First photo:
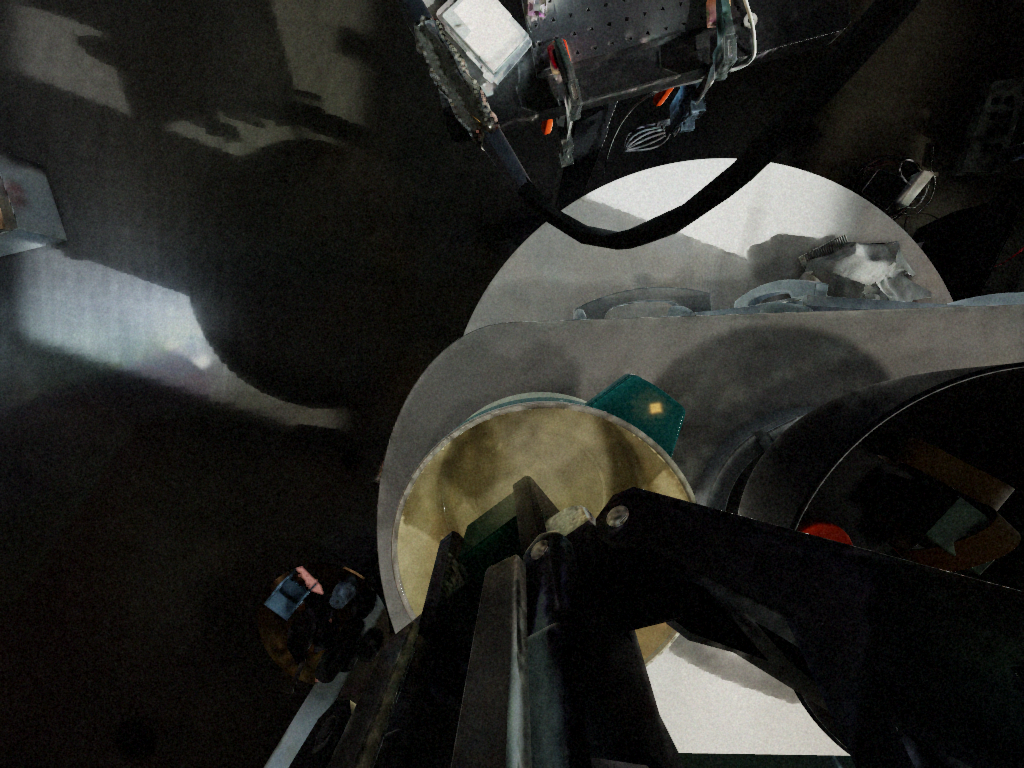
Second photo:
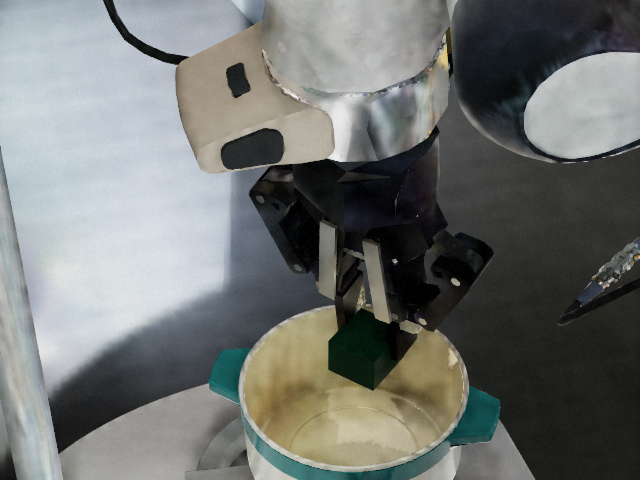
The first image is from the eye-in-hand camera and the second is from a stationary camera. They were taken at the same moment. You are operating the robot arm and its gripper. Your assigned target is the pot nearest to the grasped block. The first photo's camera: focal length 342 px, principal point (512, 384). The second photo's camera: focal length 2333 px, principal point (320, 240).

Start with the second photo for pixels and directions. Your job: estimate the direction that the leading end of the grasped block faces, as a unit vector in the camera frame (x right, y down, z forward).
[0.00, 0.74, 0.67]
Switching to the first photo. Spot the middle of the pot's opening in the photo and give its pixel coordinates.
(546, 558)
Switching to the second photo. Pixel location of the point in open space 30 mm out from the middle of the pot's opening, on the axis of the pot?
(353, 343)
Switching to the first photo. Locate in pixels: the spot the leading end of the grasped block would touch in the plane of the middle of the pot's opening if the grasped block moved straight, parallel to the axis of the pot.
(522, 532)
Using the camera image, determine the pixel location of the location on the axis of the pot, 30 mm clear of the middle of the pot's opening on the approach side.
(552, 617)
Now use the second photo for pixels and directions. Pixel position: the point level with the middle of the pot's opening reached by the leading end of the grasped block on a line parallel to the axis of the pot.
(366, 366)
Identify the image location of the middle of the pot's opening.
(353, 382)
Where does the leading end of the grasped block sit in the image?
(366, 363)
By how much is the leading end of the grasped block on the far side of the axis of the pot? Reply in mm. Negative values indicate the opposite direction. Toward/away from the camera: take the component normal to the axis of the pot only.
12.5
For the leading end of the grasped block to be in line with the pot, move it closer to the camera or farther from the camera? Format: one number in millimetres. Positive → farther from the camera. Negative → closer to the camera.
-12.5
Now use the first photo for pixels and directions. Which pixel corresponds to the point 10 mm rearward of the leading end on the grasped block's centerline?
(522, 550)
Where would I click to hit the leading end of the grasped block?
(522, 535)
